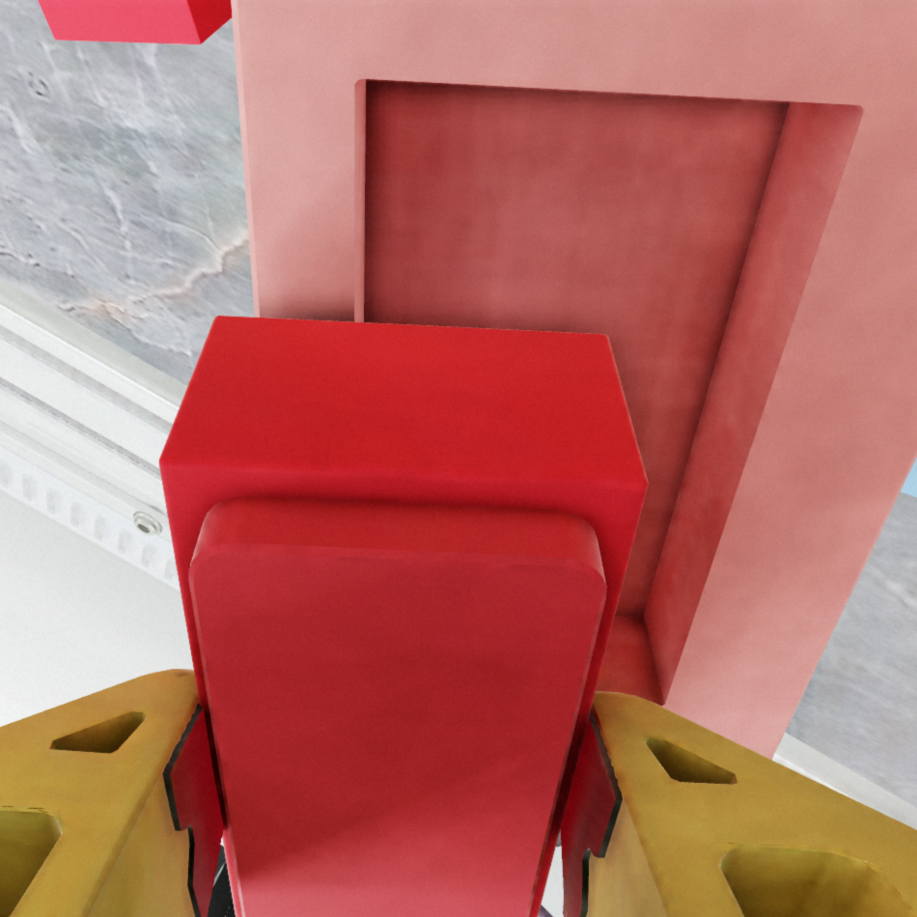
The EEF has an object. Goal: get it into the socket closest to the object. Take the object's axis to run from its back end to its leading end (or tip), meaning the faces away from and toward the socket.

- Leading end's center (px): (400, 603)
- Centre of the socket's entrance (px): (548, 471)
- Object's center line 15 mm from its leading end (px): (394, 725)
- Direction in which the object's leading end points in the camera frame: [0.02, -0.63, 0.77]
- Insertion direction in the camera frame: [0.01, -0.63, 0.77]
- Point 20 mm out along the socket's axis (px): (572, 626)
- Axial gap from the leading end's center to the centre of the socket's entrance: 4.6 mm
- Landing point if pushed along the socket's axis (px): (401, 572)
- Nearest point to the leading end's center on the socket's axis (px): (552, 501)

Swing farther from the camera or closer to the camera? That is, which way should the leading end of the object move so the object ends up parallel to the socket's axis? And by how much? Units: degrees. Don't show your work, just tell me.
0 degrees

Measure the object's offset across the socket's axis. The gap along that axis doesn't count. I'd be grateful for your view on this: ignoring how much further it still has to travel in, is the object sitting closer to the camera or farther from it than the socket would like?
farther

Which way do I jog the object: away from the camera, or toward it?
toward

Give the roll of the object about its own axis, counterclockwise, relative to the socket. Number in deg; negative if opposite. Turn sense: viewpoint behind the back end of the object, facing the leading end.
0

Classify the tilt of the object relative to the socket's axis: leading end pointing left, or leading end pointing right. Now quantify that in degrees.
0 degrees
